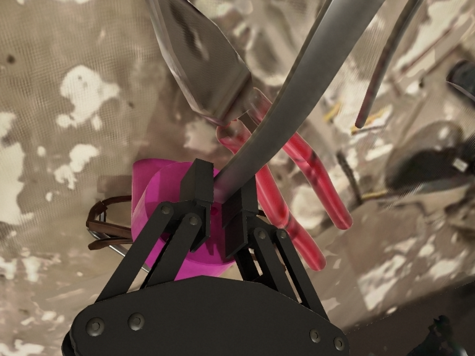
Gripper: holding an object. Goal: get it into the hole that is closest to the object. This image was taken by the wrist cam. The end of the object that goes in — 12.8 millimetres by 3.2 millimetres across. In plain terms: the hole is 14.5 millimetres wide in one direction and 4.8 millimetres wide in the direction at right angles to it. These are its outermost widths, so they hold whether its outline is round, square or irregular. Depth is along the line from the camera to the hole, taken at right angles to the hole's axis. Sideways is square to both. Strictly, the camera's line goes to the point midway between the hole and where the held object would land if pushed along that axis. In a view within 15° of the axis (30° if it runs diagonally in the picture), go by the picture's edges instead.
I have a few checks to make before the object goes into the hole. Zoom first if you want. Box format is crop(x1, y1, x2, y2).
crop(130, 110, 270, 250)
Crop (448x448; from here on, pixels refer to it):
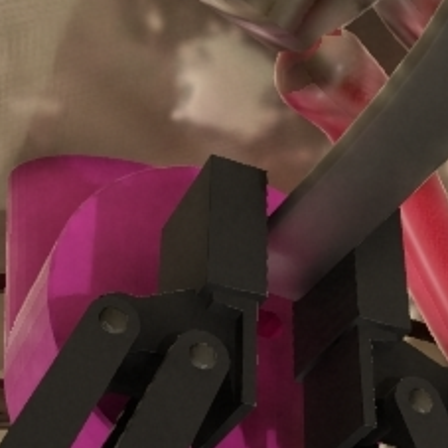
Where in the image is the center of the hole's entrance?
(238, 316)
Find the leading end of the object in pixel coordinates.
(263, 283)
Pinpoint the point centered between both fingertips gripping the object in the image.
(279, 208)
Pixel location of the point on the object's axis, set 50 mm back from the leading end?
(437, 60)
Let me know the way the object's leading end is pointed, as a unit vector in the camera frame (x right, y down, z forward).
[-0.42, 0.50, 0.76]
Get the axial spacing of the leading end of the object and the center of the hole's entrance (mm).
12 mm
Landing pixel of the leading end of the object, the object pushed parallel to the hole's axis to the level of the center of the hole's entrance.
(227, 328)
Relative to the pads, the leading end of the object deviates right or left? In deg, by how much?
Right, 4°
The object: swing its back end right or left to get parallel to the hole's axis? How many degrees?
0°
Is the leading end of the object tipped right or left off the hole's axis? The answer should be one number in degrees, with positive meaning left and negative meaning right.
0
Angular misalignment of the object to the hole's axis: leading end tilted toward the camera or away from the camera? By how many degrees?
Away, 7°
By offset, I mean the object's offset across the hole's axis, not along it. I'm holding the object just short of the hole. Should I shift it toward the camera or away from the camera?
I should shift it away from the camera.
